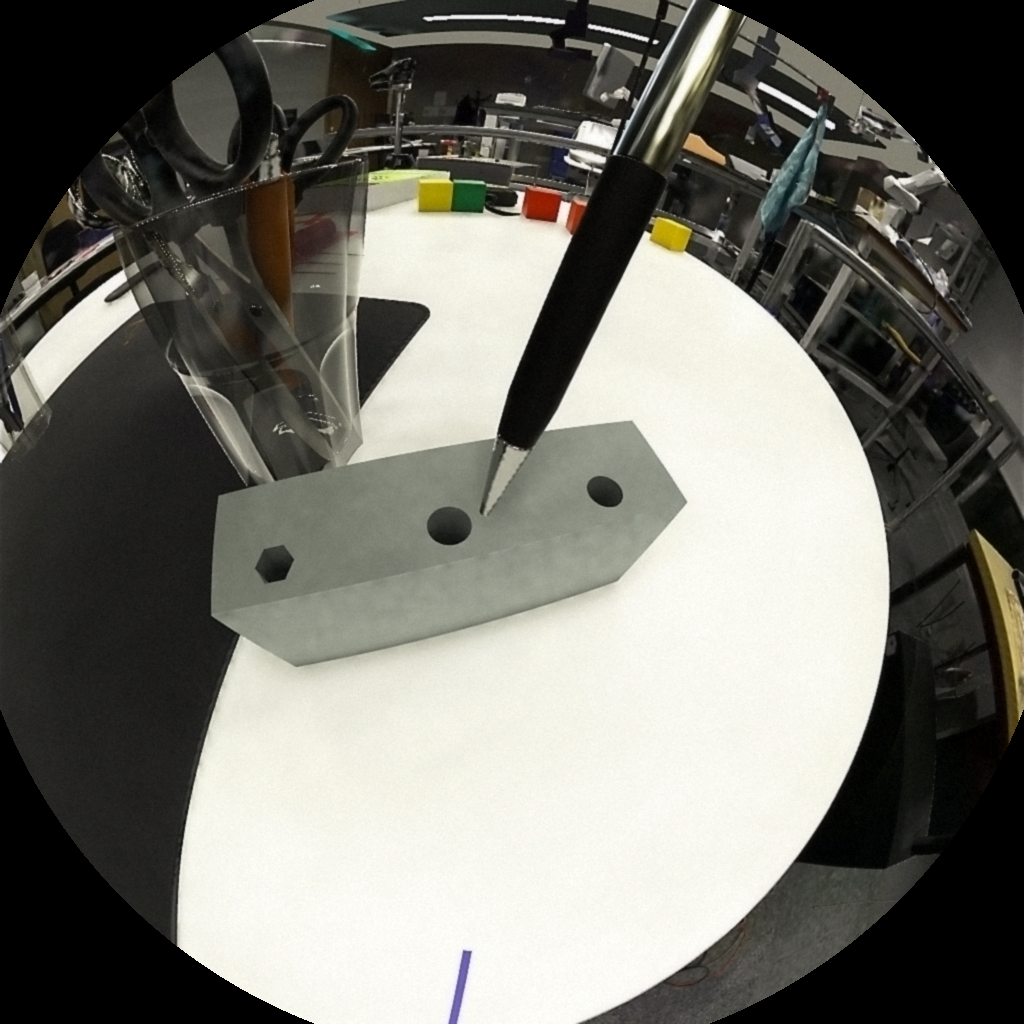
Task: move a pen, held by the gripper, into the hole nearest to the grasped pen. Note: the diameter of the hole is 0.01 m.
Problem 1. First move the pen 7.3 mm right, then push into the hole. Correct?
Not yet. That move goes the wrong way. Tilt the pen's tail end 11° left and 11° closer to the camera, pivoting on its bottom. Shift the pen 7.3 mm left. Then slide it straight in.
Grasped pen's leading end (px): (484, 512)
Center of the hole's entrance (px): (449, 525)
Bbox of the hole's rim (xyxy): [426, 506, 471, 545]
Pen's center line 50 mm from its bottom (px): (589, 274)
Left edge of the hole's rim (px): (426, 523)
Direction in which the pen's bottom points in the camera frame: [-0.33, 0.67, 0.67]
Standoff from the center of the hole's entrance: 6.5 mm
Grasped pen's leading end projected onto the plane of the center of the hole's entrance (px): (481, 529)
